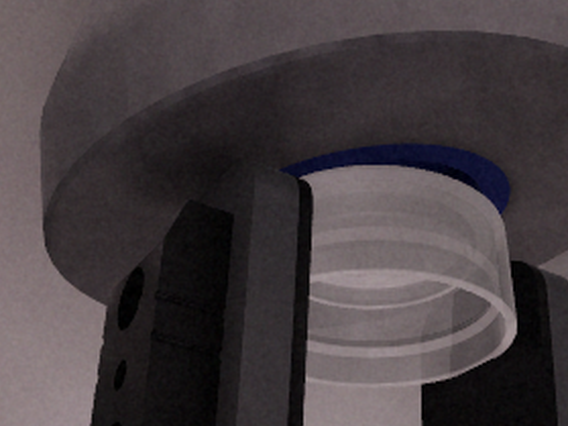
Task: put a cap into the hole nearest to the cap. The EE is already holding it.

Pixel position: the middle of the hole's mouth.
[358, 224]

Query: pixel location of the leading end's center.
[372, 235]

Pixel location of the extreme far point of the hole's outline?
[367, 270]

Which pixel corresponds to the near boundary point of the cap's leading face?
[360, 161]

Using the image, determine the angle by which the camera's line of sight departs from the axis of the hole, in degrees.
66 degrees

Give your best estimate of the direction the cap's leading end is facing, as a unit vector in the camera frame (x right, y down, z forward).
[0.04, -0.89, 0.46]

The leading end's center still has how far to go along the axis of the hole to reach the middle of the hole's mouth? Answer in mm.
5 mm

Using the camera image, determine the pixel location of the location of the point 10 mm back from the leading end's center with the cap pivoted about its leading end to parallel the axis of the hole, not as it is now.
[387, 314]

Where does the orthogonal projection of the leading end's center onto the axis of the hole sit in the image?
[365, 260]

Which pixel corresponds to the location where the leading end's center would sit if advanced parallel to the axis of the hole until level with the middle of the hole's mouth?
[364, 198]

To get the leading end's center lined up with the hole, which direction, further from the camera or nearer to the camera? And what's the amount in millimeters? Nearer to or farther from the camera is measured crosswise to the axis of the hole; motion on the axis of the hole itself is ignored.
Further, 7 mm

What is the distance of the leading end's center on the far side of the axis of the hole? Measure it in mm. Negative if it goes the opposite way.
-7

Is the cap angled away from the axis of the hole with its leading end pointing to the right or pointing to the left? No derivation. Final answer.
Right

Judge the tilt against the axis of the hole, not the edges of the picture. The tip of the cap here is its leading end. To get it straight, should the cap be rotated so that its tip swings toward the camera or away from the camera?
Toward the camera

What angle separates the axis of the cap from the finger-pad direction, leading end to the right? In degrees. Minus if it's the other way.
0

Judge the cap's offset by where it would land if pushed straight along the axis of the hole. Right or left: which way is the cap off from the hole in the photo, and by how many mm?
Right, 1 mm

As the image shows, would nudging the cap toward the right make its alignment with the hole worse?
Yes
